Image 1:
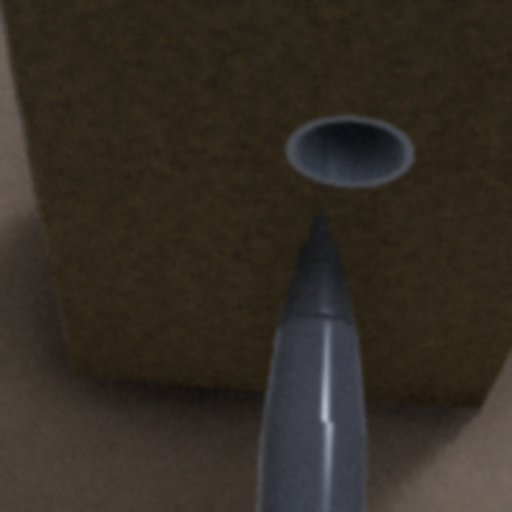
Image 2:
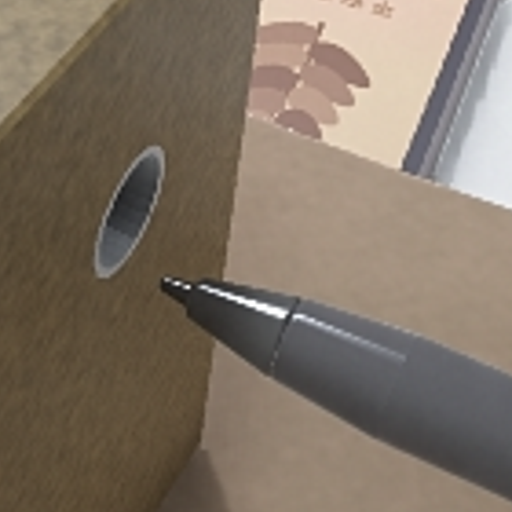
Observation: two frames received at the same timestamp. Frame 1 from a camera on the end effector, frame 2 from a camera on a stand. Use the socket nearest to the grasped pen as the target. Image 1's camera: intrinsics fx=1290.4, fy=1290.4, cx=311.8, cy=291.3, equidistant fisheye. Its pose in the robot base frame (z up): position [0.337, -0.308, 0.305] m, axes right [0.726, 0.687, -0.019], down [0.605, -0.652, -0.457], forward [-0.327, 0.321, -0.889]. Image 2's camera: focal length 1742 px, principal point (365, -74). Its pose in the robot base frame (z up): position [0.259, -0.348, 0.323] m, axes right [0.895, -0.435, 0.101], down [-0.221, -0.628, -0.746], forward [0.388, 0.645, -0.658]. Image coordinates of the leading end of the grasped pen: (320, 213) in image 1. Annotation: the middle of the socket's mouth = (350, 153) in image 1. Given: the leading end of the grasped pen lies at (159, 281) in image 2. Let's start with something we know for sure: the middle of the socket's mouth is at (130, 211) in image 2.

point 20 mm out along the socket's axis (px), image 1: (341, 349)
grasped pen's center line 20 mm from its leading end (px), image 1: (314, 416)
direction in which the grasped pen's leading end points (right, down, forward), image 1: [0.03, -0.91, 0.42]
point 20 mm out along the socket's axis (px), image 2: (344, 302)
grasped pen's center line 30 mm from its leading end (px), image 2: (488, 427)
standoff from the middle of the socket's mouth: 4 mm
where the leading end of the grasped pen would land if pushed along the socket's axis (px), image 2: (114, 261)
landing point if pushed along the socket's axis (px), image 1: (322, 174)
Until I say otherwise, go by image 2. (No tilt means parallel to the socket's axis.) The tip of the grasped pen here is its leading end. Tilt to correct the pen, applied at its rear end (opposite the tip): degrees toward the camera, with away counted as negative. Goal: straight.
3°
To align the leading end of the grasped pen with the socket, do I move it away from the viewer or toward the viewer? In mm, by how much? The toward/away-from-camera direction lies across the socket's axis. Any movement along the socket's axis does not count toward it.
toward, 2 mm
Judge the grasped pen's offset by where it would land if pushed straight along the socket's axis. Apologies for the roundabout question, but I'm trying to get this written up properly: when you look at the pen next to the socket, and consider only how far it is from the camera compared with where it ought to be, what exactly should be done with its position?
Move it closer to the camera
